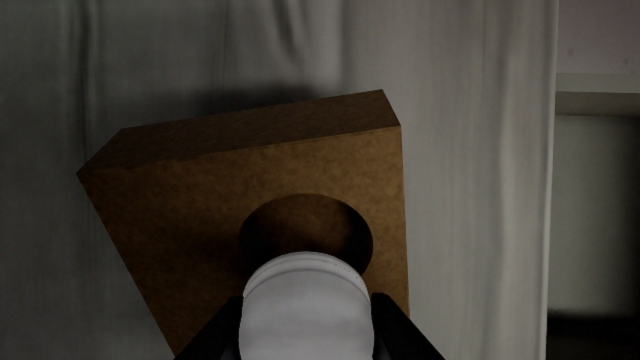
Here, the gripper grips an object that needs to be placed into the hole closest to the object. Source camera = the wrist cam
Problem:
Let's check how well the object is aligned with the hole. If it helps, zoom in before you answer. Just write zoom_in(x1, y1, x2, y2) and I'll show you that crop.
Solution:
zoom_in(140, 50, 450, 360)
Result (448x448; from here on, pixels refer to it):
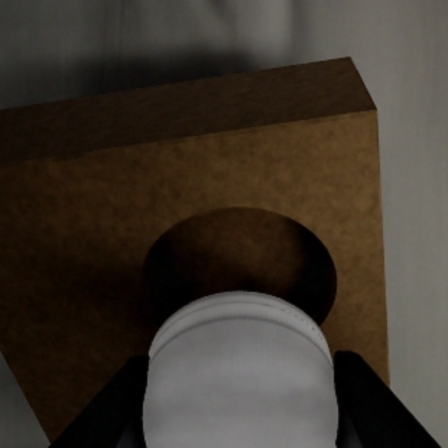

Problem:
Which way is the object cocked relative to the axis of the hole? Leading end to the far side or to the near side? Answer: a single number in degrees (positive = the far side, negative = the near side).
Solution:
+7

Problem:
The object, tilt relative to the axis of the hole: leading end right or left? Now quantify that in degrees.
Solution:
0°

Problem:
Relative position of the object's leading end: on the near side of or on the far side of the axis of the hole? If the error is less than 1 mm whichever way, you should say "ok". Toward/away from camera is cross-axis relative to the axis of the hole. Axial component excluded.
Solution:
Far side

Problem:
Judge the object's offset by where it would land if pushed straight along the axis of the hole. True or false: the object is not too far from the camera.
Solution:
False
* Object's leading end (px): (239, 366)
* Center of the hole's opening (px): (238, 289)
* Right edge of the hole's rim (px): (336, 290)
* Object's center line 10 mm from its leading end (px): (239, 409)
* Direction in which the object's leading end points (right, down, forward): [-0.03, -0.41, 0.91]
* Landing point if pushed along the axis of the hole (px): (239, 330)
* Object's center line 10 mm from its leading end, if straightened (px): (239, 414)
